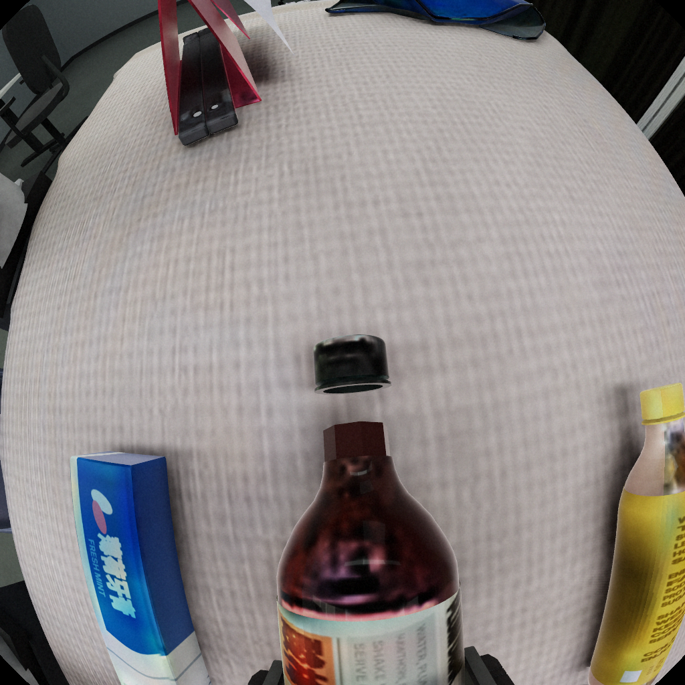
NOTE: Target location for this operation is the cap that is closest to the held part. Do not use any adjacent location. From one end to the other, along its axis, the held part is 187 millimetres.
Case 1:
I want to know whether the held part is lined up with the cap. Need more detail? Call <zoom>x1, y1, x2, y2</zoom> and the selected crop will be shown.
<zoom>200, 330, 480, 610</zoom>
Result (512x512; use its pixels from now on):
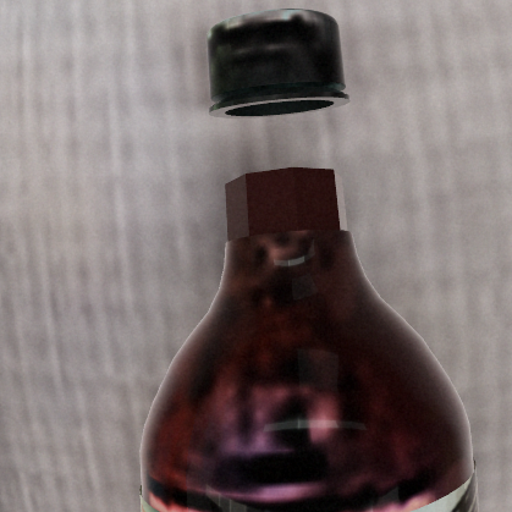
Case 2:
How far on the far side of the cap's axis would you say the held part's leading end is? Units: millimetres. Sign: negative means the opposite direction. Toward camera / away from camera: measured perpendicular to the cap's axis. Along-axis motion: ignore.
-2
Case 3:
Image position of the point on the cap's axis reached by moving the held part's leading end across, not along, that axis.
x=286, y=181
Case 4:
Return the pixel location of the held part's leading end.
x=284, y=181
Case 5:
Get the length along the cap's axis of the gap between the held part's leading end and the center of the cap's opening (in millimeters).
15 mm
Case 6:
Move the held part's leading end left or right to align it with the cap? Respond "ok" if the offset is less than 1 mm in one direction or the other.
ok
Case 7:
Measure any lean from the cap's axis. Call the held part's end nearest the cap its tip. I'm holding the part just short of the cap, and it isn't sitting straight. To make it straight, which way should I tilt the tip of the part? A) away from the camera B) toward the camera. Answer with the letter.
B
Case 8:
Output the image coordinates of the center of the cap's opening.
x=279, y=108
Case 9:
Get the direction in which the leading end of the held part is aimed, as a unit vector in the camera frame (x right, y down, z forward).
[-0.07, -0.87, 0.48]
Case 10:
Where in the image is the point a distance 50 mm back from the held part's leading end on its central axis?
x=303, y=426
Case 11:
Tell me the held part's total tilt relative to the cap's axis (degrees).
14°
